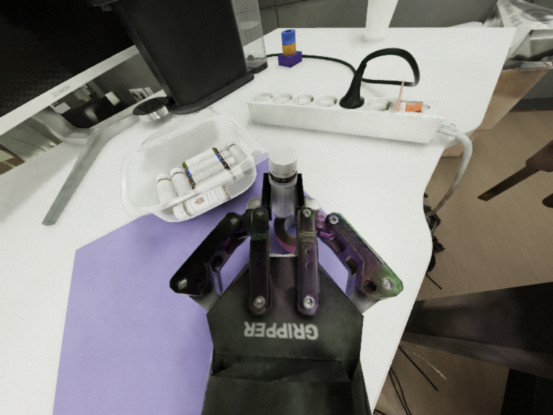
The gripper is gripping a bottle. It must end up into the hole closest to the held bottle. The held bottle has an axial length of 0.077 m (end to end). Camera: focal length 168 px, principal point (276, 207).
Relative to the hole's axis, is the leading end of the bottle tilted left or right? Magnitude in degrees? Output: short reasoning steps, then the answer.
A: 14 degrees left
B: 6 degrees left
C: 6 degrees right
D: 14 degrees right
Leading end at (282, 210)
50 mm back along its center line: (282, 179)
If it were straight, that would be at (276, 180)
The difference has a component of 6.6 px right
At about 1.17 px/mm, that's 6.6 / 1.17 = 5.6 mm
Its top leans asin(5.6 / 50) = 6° that way, so its leading end points left
=> B
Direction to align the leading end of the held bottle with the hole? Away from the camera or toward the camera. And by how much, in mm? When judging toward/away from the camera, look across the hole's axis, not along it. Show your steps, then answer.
Leading end at (282, 210), hole at (296, 224)
Gap along the axis ≈ 13.5 mm
Pushed straight in, it lands at (284, 216)
Its miss has a component of 9.4 px away from the camera
Scale that way ≈ 0.77 px/mm
Offset = 9.4 / 0.77 = 12.2 mm
=> Toward, 12.2 mm
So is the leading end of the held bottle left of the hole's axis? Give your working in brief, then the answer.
Leading end at (282, 210), hole at (296, 224)
Gap along the axis ≈ 13.5 mm
Pushed straight in, it lands at (284, 216)
Its miss has a component of 10.9 px left
Scale that way ≈ 0.87 px/mm
Offset = 10.9 / 0.87 = 12.5 mm
=> Yes
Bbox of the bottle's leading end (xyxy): [272, 202, 293, 219]
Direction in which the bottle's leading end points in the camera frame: [0.03, 0.54, 0.84]
